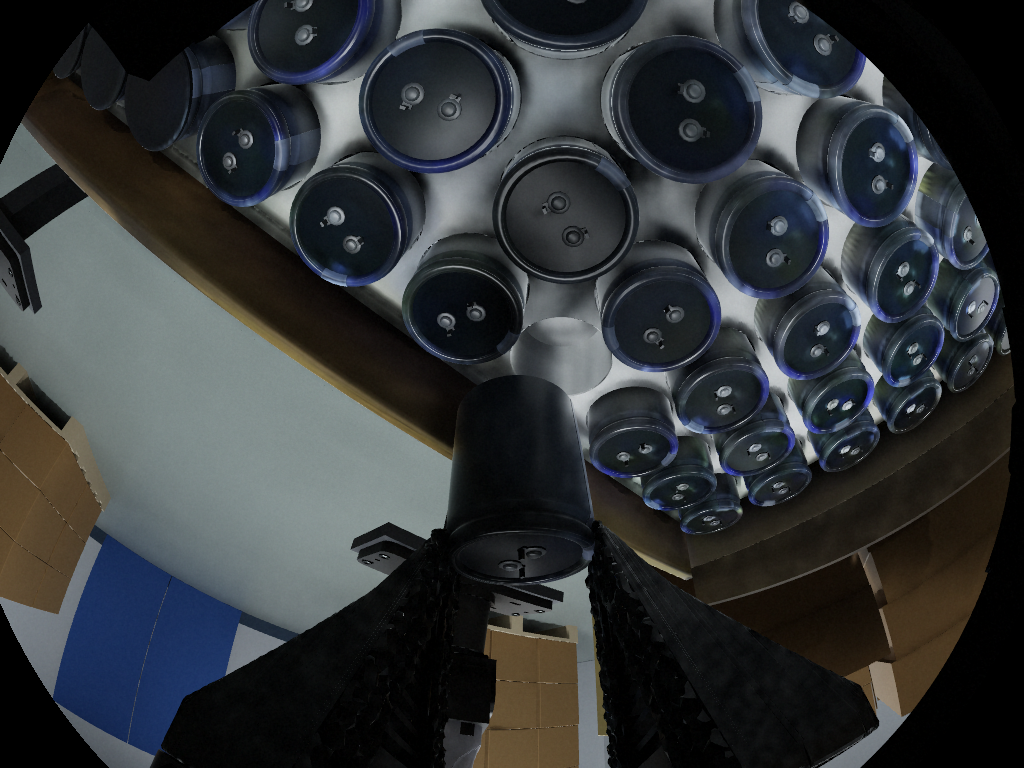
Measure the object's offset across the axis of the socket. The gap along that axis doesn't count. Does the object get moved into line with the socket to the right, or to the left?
right
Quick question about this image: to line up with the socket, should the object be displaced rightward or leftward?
It should be displaced rightward.
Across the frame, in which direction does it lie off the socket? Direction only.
left
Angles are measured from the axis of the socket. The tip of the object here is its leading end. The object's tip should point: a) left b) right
b
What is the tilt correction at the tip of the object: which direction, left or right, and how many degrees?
Right, 7°
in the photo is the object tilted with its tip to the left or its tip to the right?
left
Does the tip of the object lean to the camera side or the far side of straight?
It leans to the far side, by 2°.
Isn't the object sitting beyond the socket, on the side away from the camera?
No
